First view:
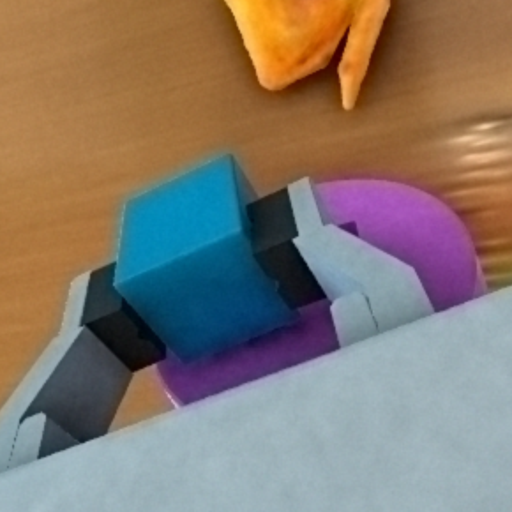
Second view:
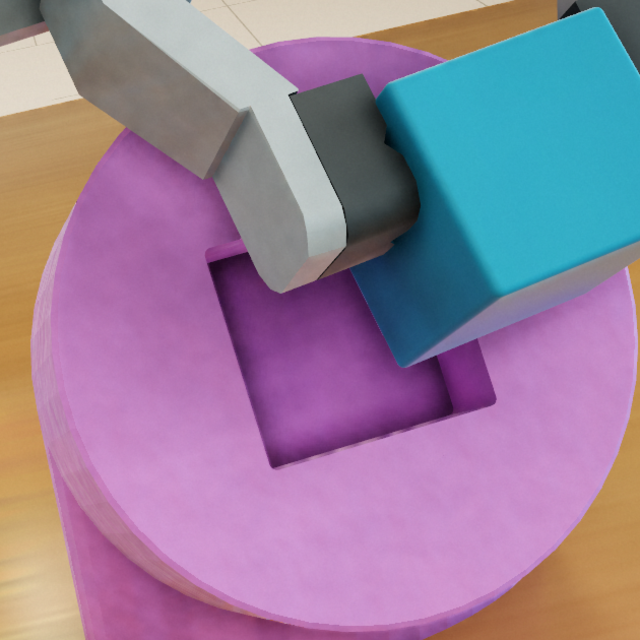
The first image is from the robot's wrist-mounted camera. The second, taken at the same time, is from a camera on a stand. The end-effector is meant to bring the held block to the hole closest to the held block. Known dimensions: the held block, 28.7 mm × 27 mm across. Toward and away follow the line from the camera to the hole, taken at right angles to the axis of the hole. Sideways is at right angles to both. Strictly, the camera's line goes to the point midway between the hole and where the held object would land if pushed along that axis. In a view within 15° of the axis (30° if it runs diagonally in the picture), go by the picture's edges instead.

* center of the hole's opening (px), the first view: [299, 276]
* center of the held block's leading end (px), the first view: [236, 296]
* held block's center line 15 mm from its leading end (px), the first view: [206, 254]
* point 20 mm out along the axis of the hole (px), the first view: [268, 211]
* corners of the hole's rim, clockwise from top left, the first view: [241, 254], [355, 220], [374, 304], [233, 340]
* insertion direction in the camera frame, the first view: [0.41, 0.85, 0.35]
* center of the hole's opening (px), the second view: [351, 327]
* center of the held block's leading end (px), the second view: [446, 240]
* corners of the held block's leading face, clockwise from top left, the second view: [305, 187], [491, 117], [587, 293], [398, 371]
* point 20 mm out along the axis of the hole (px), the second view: [408, 300]
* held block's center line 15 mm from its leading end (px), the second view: [497, 194]
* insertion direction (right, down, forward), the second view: [-0.08, 0.10, 0.99]
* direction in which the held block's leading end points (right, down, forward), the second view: [-0.09, 0.25, 0.96]
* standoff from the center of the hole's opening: 5.0 mm
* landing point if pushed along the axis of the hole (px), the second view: [431, 248]
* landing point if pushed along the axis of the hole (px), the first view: [244, 311]
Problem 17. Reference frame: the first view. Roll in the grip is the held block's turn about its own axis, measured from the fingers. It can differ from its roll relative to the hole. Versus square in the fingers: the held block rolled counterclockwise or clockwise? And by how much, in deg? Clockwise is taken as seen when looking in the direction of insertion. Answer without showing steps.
counterclockwise, 1°
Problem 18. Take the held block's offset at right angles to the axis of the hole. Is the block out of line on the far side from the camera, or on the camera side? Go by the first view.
On the camera side, 2.3 mm.
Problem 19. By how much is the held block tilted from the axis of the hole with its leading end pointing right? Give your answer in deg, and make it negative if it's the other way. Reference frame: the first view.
+6
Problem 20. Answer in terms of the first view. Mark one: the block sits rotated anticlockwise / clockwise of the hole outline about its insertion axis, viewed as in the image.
anticlockwise
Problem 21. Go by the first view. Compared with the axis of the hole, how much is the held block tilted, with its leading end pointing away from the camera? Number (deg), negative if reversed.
+7
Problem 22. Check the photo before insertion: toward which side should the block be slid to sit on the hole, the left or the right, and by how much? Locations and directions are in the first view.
The right, 15.5 mm
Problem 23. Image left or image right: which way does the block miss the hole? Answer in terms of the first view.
Image left
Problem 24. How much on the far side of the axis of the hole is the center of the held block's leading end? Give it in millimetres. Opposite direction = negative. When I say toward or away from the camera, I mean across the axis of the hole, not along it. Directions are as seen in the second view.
+15.0
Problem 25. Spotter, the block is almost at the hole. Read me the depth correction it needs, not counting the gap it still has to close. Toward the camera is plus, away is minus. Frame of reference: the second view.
+15.0 mm
